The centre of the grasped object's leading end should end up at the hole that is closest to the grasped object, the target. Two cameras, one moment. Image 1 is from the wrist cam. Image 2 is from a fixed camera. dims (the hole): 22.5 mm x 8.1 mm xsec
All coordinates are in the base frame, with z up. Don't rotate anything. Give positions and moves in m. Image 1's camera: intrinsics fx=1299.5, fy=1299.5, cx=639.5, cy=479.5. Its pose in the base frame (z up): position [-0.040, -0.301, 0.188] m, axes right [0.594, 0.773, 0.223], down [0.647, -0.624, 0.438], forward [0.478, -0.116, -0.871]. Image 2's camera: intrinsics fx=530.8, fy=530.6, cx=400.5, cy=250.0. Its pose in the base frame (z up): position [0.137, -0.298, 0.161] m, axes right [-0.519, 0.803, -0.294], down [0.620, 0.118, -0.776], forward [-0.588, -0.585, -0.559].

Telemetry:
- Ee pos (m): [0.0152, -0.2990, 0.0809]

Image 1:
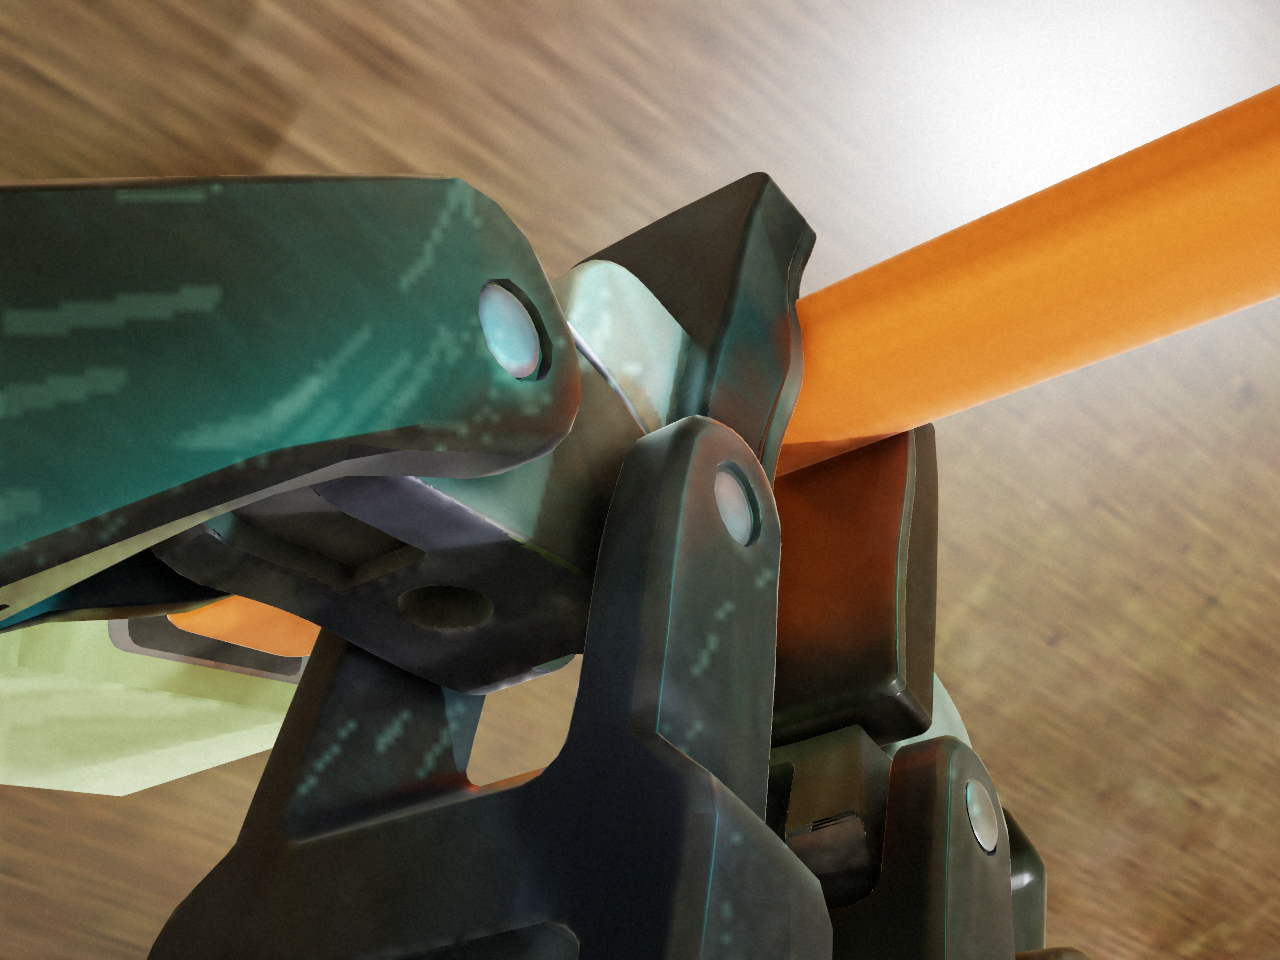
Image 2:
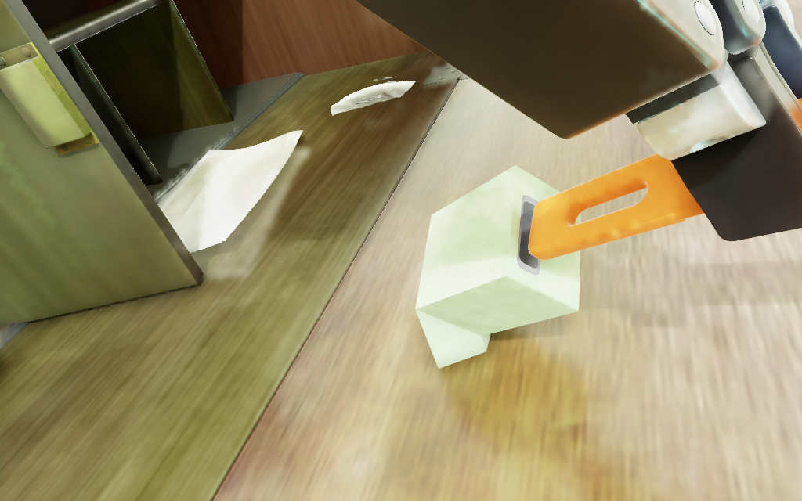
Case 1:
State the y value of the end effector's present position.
-0.2990 m
